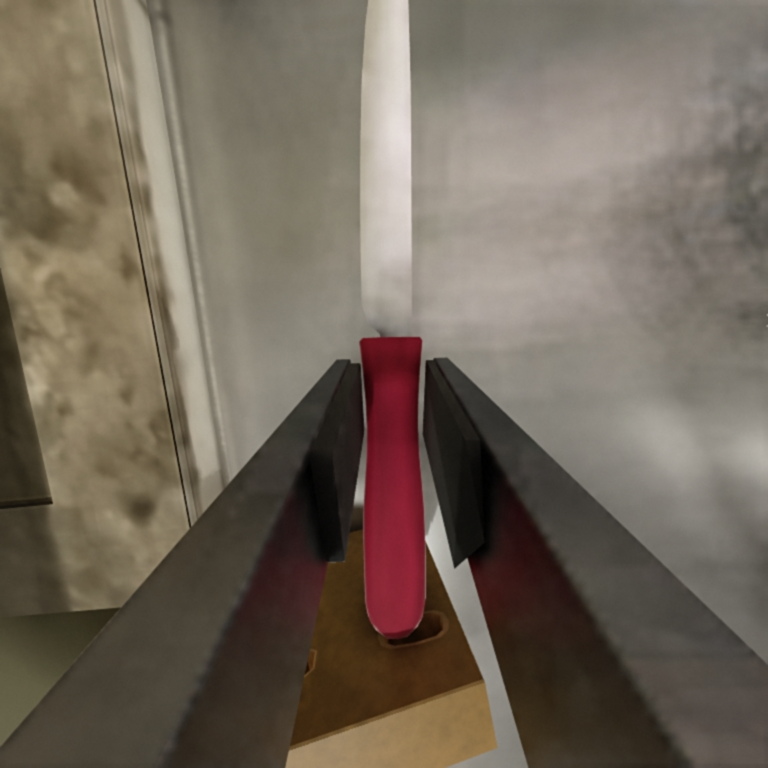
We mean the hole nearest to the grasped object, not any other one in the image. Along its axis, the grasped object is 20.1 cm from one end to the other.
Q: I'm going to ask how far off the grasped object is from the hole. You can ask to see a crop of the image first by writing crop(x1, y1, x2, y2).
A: crop(190, 418, 540, 768)
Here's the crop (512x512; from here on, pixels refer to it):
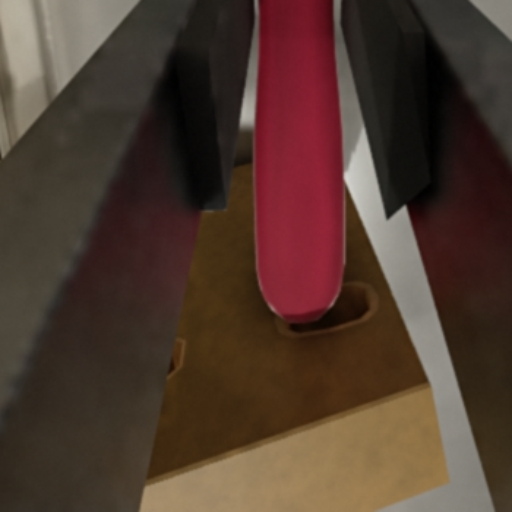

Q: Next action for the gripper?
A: Swing the grasped object's back end 10° left and 6° away from the camera, pivoting on its leading end. Move the grasped object 6.1 mm right and 3.0 mm away from the camera. Then slide it straight in.

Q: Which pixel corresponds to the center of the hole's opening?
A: (326, 307)

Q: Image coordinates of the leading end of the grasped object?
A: (301, 313)

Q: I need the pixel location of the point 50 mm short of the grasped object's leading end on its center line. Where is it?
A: (299, 118)

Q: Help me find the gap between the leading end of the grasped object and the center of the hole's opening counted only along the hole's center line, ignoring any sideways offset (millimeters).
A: 4.0 mm

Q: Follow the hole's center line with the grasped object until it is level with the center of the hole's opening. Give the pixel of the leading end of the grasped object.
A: (304, 328)

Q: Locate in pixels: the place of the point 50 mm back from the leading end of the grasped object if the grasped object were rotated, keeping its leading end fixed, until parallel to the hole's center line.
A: (258, 112)
